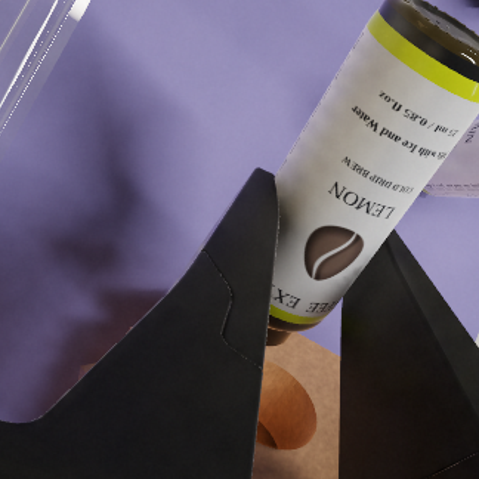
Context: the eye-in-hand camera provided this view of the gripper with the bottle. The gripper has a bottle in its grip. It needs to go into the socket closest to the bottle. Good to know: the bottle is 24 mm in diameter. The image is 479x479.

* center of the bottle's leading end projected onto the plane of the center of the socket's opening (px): [218, 374]

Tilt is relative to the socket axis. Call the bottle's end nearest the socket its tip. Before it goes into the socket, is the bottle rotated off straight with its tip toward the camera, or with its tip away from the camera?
It's rotated with its tip away from the camera.

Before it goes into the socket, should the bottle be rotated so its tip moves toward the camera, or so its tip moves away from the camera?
It should be rotated so its tip moves toward the camera.
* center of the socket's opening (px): [268, 400]
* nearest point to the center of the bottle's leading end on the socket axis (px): [308, 343]
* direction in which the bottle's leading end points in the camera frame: [-0.49, 0.76, 0.42]

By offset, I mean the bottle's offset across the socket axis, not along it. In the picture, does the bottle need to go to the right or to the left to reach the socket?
It needs to go to the right.

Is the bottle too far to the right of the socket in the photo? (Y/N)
N
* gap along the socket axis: 1.79 cm
